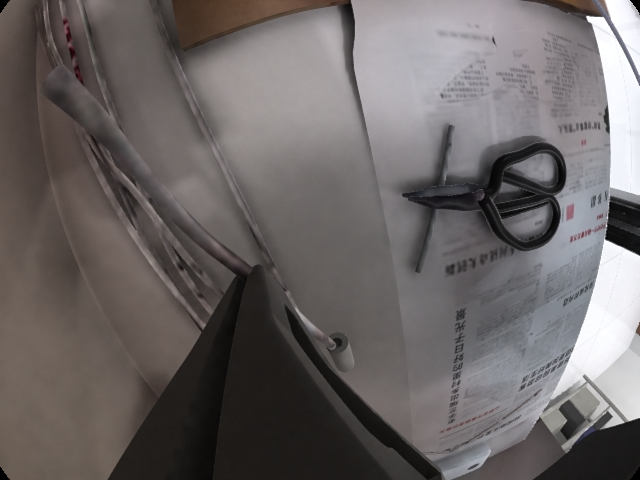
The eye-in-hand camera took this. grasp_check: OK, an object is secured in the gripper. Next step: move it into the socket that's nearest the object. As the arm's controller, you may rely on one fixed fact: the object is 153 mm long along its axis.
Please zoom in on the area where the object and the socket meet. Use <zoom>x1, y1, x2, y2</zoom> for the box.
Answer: <zoom>270, 290, 370, 390</zoom>
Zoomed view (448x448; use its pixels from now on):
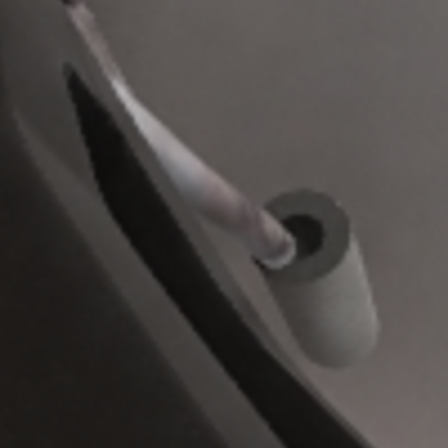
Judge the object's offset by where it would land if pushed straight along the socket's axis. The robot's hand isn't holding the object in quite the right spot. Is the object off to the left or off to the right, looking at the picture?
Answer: It's off to the left.
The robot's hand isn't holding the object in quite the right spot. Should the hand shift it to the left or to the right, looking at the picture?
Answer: It should shift it to the right.
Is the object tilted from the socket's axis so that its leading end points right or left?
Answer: Right
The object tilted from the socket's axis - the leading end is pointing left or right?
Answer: Right
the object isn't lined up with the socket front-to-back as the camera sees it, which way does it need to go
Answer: back, away from the camera
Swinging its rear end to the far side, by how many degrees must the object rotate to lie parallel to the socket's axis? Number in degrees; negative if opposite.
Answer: 2
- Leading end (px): [276, 249]
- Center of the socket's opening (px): [299, 235]
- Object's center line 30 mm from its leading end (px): [182, 179]
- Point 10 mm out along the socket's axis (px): [288, 207]
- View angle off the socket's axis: 22 degrees
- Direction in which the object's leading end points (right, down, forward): [0.35, 0.56, 0.75]
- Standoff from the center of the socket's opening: 4.0 mm
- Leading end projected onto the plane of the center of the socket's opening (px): [281, 259]
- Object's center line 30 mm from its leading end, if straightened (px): [231, 149]
